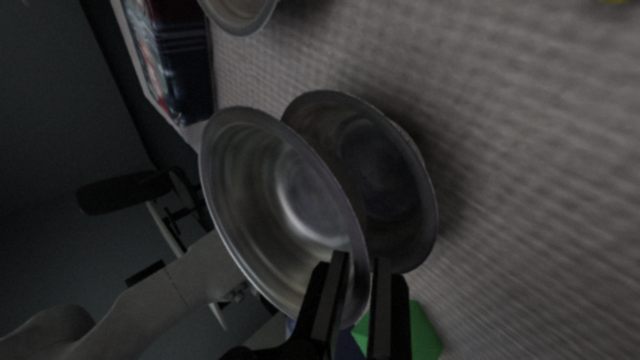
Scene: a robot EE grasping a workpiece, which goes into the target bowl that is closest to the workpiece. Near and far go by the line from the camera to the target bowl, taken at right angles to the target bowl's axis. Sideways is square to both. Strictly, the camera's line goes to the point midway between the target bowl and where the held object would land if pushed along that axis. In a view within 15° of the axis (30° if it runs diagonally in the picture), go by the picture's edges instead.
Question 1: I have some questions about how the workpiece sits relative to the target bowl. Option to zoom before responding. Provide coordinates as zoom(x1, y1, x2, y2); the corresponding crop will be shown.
zoom(210, 10, 510, 310)
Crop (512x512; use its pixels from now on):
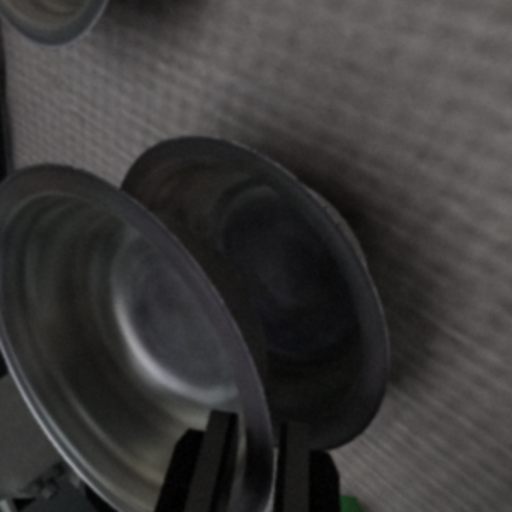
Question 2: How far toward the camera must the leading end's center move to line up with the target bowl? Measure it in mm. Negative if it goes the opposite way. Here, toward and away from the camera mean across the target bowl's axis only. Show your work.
Leading end at (180, 316), target bowl at (219, 309)
Gap along the axis ≈ 11.2 mm
Pushed straight in, it lands at (200, 304)
Its miss has a component of 13.4 px away from the camera
Scale that way ≈ 1.45 px/mm
Offset = 13.4 / 1.45 = 9.2 mm
Answer: 9.2
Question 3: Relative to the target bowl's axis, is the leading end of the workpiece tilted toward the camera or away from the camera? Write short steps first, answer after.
If it were straight, the workpiece would be seen about 58° from end-on
It's seen about 49° from end-on
Its rear end leans 58 - 49 = 9° toward the camera, so its leading end points away from the camera
Answer: away
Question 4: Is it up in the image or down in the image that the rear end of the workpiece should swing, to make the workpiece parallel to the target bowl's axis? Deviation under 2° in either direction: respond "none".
none
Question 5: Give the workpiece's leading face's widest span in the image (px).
180 px
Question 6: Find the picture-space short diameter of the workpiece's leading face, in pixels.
119 px
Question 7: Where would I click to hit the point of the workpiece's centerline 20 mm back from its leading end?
(146, 338)
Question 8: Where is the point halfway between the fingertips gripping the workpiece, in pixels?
(255, 461)
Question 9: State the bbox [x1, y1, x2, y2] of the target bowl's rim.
[124, 157, 365, 436]
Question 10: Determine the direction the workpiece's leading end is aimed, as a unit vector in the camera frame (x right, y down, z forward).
[0.63, -0.36, 0.69]
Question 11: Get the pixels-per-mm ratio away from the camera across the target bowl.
1.5
